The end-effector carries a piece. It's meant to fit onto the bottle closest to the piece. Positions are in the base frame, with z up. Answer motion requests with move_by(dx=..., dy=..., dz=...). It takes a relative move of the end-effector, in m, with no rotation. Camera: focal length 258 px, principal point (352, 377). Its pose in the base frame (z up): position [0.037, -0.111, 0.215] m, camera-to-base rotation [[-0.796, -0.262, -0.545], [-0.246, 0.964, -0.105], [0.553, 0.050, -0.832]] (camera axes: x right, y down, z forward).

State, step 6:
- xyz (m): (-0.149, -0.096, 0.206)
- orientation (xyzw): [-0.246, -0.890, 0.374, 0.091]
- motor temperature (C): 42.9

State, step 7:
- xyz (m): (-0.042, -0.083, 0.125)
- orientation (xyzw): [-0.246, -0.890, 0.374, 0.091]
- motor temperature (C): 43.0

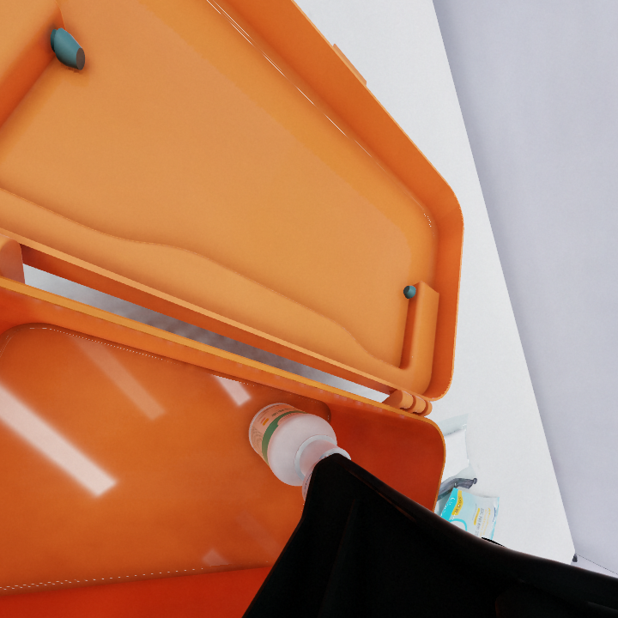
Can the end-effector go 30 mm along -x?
move_by(dx=-0.030, dy=0.000, dz=0.000)
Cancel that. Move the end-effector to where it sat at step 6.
move_by(dx=-0.107, dy=-0.013, dz=0.081)
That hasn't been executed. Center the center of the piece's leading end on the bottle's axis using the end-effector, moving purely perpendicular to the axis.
move_by(dx=-0.004, dy=-0.004, dz=0.000)
